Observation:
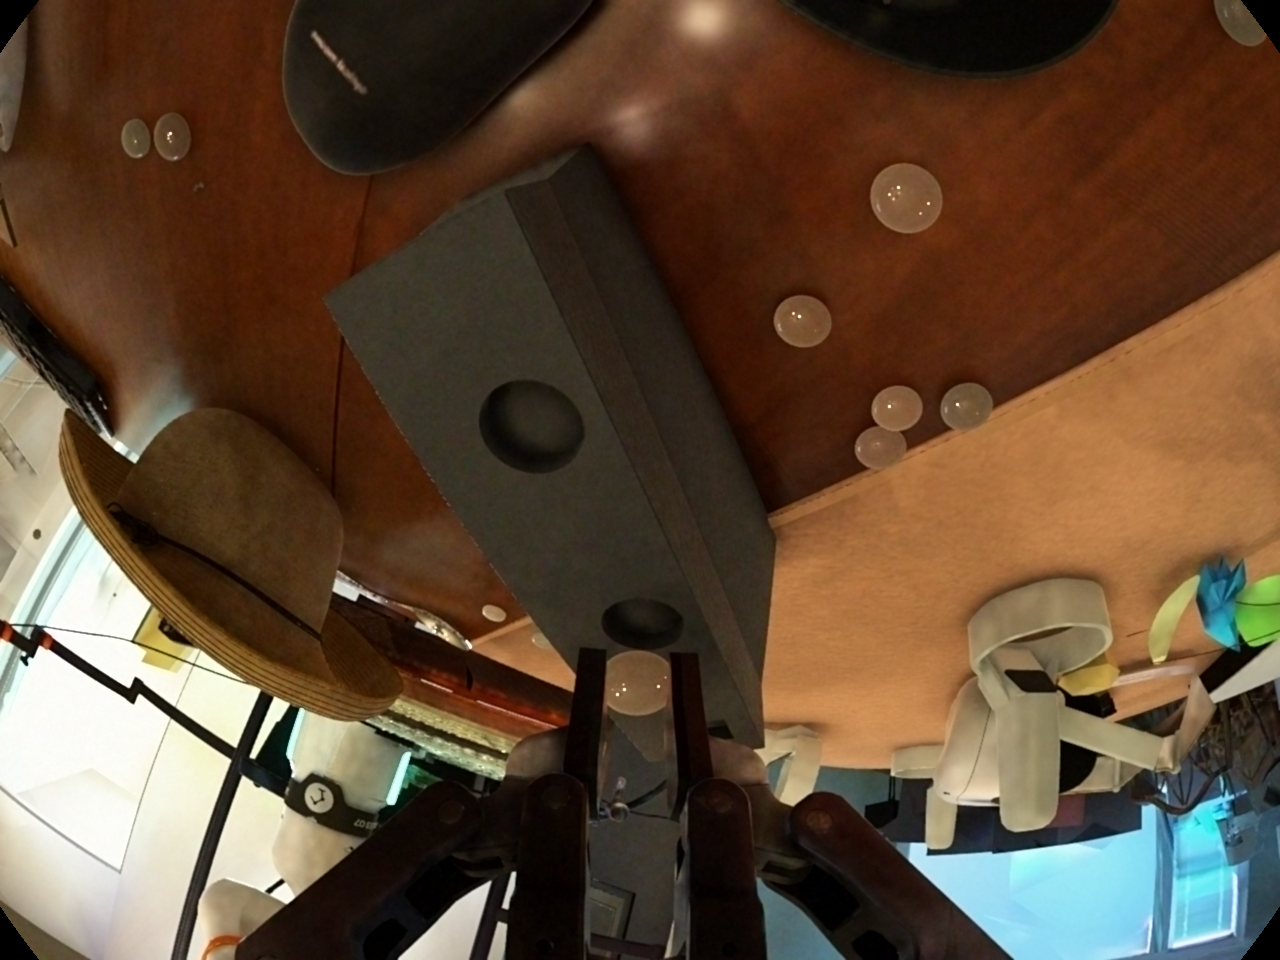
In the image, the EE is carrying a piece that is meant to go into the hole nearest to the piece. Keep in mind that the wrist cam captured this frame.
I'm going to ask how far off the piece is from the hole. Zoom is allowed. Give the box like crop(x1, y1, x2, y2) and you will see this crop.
crop(540, 580, 710, 750)
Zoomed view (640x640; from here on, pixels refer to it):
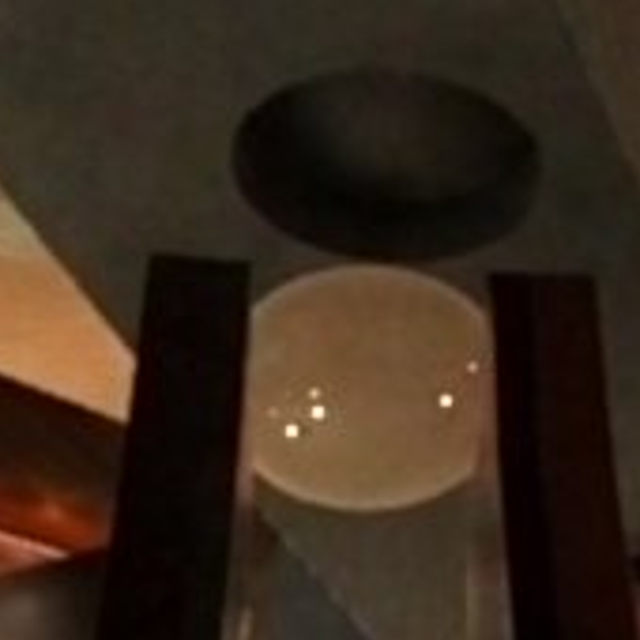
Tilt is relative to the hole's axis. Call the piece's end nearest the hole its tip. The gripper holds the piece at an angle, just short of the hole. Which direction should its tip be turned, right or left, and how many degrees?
Right, 3.5 degrees
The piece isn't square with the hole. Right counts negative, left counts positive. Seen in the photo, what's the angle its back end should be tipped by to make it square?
3.5°
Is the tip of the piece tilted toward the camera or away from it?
away
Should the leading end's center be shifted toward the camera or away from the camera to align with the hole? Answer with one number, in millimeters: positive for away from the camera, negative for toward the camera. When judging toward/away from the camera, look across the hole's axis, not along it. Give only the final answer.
-4.0
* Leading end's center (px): x=365, y=351
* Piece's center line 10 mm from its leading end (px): x=363, y=451
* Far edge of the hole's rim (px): x=375, y=264
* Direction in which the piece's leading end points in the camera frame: [0.01, -0.35, 0.93]
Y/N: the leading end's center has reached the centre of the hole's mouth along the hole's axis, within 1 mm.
No
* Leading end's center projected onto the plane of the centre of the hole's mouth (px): x=382, y=206
